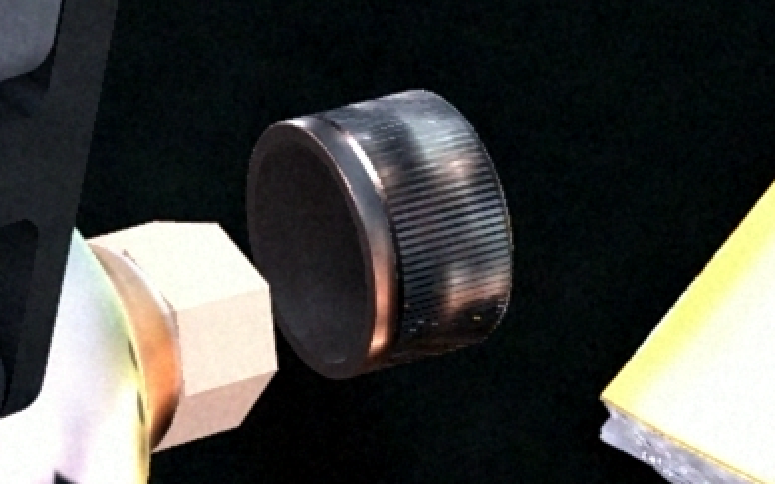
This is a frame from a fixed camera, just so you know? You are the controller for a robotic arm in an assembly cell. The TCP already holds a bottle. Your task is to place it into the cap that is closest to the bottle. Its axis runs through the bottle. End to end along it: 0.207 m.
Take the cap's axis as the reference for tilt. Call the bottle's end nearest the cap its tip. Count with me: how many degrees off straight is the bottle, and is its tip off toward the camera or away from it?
21 degrees, away from the camera.

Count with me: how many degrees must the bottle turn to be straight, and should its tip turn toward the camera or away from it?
21 degrees, toward the camera.

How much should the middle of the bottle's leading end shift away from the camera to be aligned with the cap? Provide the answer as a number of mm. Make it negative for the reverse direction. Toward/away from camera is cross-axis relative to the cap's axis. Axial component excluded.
6
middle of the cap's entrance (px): [310, 251]
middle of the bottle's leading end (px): [197, 323]
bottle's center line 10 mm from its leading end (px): [137, 341]
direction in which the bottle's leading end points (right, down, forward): [0.68, -0.21, 0.71]
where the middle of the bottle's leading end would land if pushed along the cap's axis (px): [344, 284]
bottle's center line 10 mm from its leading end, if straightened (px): [119, 344]
